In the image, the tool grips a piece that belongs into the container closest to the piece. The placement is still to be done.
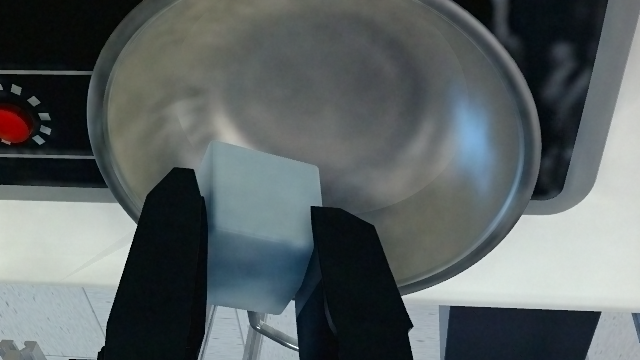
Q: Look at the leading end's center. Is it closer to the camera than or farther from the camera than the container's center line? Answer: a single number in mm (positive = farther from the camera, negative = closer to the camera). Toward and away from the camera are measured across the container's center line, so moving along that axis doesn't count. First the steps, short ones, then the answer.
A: Leading end at (246, 190), container at (307, 166)
Gap along the axis ≈ 4.8 mm
Pushed straight in, it lands at (250, 175)
Its miss has a component of 20.6 px farther from the camera
Scale that way ≈ 3.26 px/mm
Offset = 20.6 / 3.26 = 6.3 mm
So: 6.3
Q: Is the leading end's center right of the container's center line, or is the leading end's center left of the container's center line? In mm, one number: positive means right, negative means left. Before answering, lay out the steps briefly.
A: Leading end at (246, 190), container at (307, 166)
Gap along the axis ≈ 4.8 mm
Pushed straight in, it lands at (250, 175)
Its miss has a component of 54.1 px left
Scale that way ≈ 4.47 px/mm
Offset = 54.1 / 4.47 = 12.1 mm
So: -12.1
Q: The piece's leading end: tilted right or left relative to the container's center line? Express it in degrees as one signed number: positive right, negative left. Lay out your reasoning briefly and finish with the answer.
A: Leading end at (246, 190)
20 mm back along its center line: (248, 262)
If it were straight, that would be at (229, 258)
The difference has a component of 20.0 px right
At about 4.98 px/mm, that's 20.0 / 4.98 = 4.0 mm
Its tail end leans asin(4.0 / 20) = 12° that way, so its leading end points left
So: -12
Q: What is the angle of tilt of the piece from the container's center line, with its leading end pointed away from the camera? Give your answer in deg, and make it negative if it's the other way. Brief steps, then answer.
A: Leading end at (246, 190)
20 mm back along its center line: (248, 262)
If it were straight, that would be at (229, 258)
The difference has a component of 1.1 px farther from the camera
At about 3.16 px/mm, that's 1.1 / 3.16 = 0.3 mm
Its tail end leans asin(0.3 / 20) = 1° that way, so its leading end points closer to the camera
So: -1
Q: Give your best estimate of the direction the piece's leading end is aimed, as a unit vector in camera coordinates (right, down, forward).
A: [-0.09, -0.72, 0.69]
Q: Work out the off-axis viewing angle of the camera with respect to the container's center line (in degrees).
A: 42°
